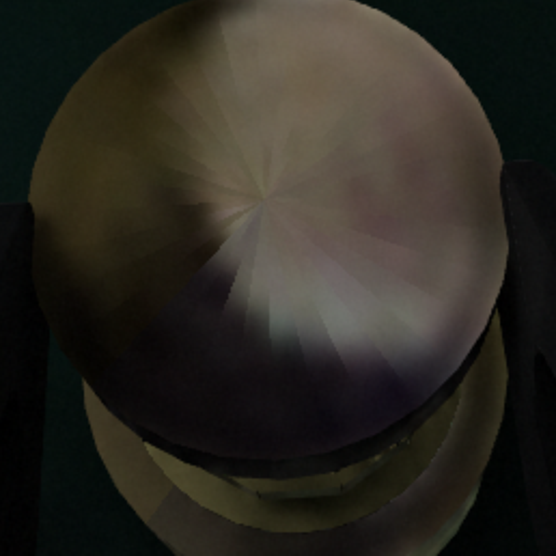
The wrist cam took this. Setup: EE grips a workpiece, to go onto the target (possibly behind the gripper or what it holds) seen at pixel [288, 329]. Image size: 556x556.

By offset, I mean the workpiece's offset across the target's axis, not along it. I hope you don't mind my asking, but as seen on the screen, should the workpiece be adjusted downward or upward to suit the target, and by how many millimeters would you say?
Upward, 2.1 mm
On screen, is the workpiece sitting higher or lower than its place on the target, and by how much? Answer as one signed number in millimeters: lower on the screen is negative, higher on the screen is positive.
-2.1 mm
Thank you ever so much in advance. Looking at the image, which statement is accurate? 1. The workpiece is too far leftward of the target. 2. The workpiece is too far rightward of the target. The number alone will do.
2
